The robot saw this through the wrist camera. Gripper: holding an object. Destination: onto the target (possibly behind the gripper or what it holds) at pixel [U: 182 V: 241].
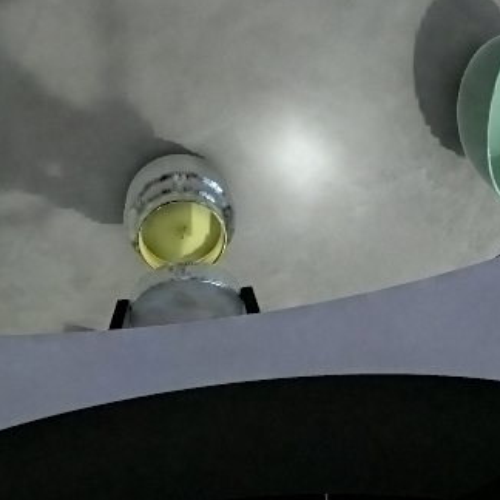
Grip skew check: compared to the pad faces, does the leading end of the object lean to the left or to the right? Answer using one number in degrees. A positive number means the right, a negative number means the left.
-1
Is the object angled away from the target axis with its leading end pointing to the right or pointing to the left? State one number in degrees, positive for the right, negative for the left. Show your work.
Leading end at (186, 300)
10 mm back along its center line: (187, 314)
If it were straight, that would be at (187, 312)
The difference has a component of 0.3 px to the left
At about 1.83 px/mm, that's 0.3 / 1.83 = 0.2 mm
Its back end leans asin(0.2 / 10) = 1° that way, so its leading end points to the right
So: 1
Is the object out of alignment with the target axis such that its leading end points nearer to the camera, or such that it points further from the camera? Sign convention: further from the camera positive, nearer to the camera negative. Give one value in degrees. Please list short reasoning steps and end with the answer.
If it were straight, the object would be seen about 40° from end-on
It's seen about 51° from end-on
Its back end leans 51 - 40 = 11° further from the camera, so its leading end points nearer to the camera
So: -11
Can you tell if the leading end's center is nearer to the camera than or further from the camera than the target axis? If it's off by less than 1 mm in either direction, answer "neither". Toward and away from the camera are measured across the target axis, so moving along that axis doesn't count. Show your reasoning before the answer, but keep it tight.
Leading end at (186, 300), target at (182, 241)
Gap along the axis ≈ 41.9 mm
Pushed straight on, it lands at (183, 260)
Its miss has a component of 18.7 px further from the camera
Scale that way ≈ 1.3 px/mm
Offset = 18.7 / 1.3 = 14.4 mm
So: Further
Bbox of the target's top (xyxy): [137, 200, 225, 277]
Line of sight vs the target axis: 30°
